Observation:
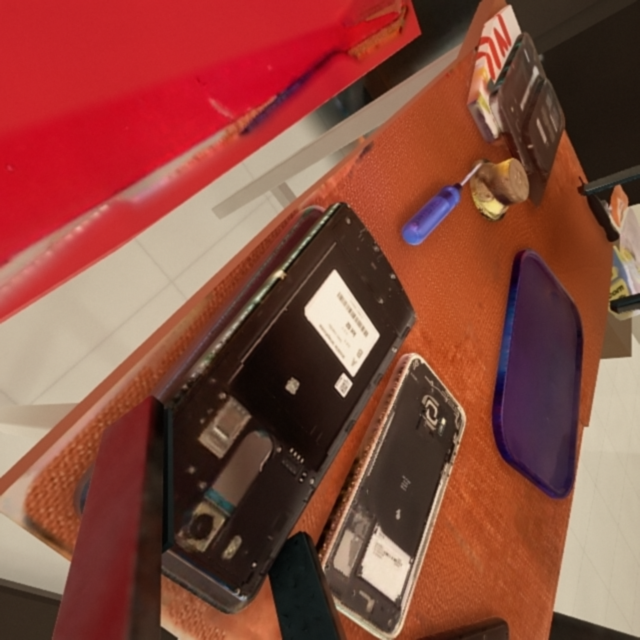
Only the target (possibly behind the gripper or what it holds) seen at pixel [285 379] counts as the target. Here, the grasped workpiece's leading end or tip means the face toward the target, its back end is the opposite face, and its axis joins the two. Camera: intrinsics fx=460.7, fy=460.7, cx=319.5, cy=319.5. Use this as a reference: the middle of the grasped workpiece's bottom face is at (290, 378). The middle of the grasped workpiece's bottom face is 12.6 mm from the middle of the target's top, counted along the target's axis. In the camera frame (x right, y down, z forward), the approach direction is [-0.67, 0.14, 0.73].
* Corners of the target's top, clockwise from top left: (317, 195), (402, 309), (243, 627), (61, 512)
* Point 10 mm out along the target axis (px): (299, 378)
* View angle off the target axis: 38°
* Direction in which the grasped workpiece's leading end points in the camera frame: [-0.67, 0.00, 0.75]
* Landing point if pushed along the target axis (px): (272, 379)
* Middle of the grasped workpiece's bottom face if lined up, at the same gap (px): (303, 377)

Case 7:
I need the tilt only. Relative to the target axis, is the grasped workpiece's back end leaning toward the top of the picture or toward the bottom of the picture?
Down

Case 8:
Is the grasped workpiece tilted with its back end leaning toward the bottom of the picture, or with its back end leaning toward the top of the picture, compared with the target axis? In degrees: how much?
8° down

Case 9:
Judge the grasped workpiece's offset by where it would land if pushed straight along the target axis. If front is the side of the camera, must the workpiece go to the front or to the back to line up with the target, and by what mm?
To the back, 7.4 mm.

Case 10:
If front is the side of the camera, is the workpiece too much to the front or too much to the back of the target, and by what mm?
Too much to the front, 7.4 mm.

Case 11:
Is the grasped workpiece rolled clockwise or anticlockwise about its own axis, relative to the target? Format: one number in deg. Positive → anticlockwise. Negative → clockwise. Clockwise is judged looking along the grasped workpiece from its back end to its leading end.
0

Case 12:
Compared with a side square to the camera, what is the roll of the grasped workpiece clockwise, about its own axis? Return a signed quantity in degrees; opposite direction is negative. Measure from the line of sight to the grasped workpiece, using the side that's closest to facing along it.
+33

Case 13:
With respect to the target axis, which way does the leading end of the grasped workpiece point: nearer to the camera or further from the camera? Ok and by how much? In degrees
0°
